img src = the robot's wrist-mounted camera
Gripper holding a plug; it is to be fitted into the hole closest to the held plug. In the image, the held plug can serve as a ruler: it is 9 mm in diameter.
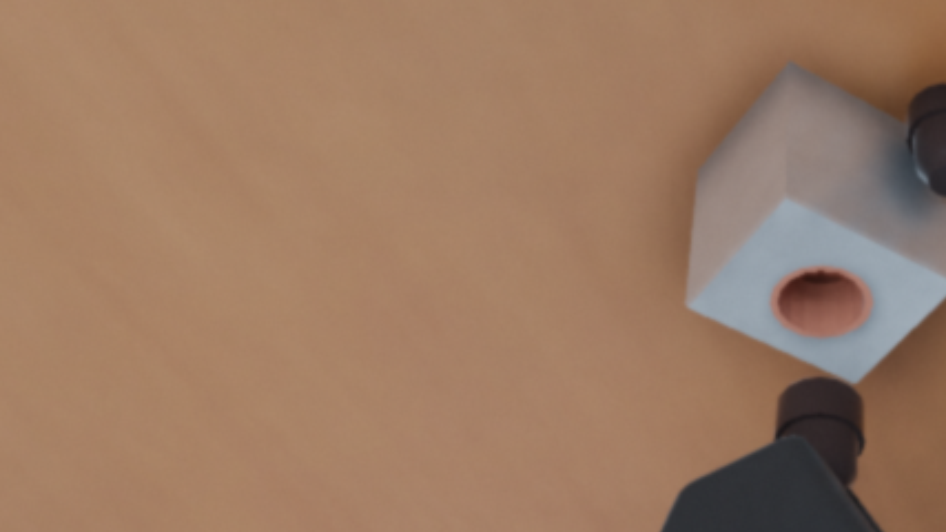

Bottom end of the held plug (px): (820, 399)
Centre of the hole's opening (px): (821, 302)
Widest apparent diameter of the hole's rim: 86 px
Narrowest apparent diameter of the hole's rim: 60 px
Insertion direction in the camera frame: [-0.03, -0.68, 0.74]
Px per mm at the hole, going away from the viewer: 6.3
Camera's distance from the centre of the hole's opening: 18.0 cm
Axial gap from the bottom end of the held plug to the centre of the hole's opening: 16 mm
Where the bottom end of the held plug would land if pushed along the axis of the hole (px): (821, 286)
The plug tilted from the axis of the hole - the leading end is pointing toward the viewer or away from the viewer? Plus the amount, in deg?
1° toward
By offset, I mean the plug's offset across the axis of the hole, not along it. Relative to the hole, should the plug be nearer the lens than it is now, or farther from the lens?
Farther
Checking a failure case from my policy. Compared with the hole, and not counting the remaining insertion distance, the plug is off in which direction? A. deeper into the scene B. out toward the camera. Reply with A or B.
B
